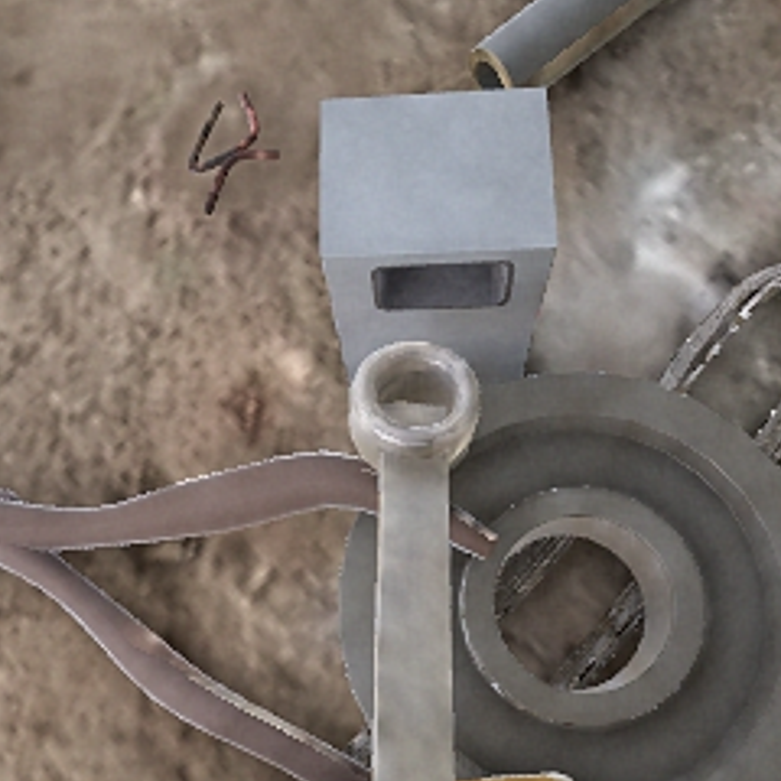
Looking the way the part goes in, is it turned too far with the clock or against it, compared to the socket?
With it
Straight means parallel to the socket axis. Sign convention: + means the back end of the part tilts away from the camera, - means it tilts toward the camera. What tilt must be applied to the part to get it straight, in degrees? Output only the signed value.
+13
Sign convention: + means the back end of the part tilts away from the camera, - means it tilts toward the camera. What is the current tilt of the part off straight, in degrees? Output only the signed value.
-13
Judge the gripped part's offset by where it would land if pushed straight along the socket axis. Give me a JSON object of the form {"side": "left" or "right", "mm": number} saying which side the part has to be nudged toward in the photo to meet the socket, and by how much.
{"side": "right", "mm": 7}
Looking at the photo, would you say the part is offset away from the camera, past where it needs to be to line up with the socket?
No
